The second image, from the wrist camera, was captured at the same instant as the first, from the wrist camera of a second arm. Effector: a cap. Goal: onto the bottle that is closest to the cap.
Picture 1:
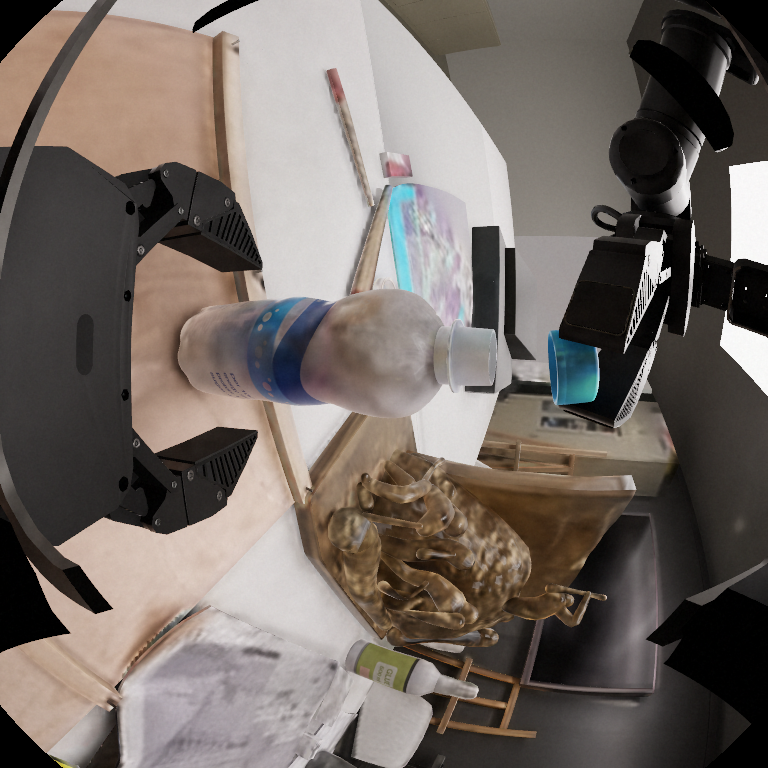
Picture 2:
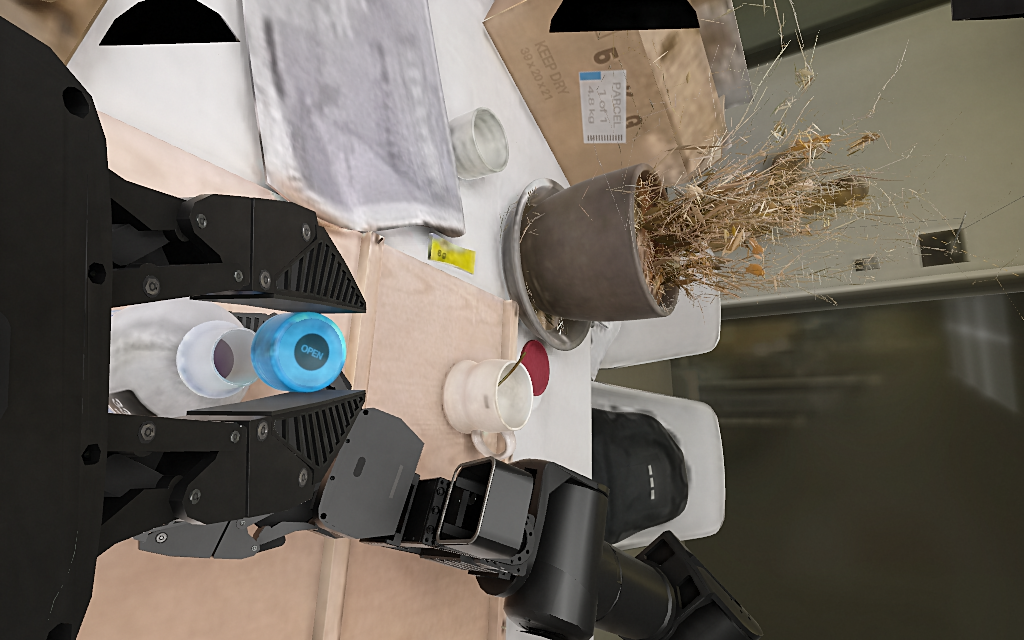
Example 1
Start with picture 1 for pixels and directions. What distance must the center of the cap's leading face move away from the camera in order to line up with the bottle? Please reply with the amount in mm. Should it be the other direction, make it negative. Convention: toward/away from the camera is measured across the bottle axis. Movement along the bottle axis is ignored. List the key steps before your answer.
Picture 1: leading end at (552, 367), bottle at (492, 357)
Picture 2: leading end at (290, 351), bottle at (239, 356)
Let g be the gap along the axis, d the offset away from picture 1's camera, and s the offset downward in picture 1
s ≈ 3.0 mm
In picture 1 it looks 25.7 mm out along the axis: 0.99 g + 0.14 d = 25.7
In picture 2 it looks 17.8 mm out along the axis: 0.5 g - 0.7 d + 0.51 s = 17.8
Solving: g = 26.6 mm, d = -4.3 mm
So: 4.3
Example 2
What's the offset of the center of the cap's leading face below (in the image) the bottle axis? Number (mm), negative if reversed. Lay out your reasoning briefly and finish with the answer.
Leading end at (552, 367), bottle at (492, 357)
Gap along the axis ≈ 26.6 mm
Pushed straight on, it lands at (491, 364)
Its miss has a component of 6.8 px down in the image
Scale that way ≈ 2.31 px/mm
Offset = 6.8 / 2.31 = 2.9 mm
So: 2.9
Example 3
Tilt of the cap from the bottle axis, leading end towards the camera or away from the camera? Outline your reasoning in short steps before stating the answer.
If it were straight, the cap would be seen about 92° from end-on
It's seen about 97° from end-on
Its tail end leans 97 - 92 = 5° away from the camera, so its leading end points towards the camera
So: towards
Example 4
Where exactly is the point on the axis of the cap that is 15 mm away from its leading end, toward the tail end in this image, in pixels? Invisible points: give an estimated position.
(586, 365)
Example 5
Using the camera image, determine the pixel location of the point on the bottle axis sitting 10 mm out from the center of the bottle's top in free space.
(515, 358)
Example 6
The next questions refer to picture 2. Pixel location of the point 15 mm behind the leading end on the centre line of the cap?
(309, 351)
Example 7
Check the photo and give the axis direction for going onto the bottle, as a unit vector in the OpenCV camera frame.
[-0.84, 0.10, 0.53]
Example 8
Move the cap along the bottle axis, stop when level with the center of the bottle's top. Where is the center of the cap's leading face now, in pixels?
(251, 355)
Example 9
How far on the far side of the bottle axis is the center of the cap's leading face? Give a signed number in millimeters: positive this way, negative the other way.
5.1
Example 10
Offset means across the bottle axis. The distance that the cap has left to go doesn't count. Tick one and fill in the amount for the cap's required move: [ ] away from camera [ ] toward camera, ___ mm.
Toward camera, 5.1 mm
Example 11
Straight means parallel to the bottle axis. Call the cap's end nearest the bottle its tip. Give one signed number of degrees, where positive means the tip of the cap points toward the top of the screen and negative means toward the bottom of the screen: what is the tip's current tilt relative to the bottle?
3
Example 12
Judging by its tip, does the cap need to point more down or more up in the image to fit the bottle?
down
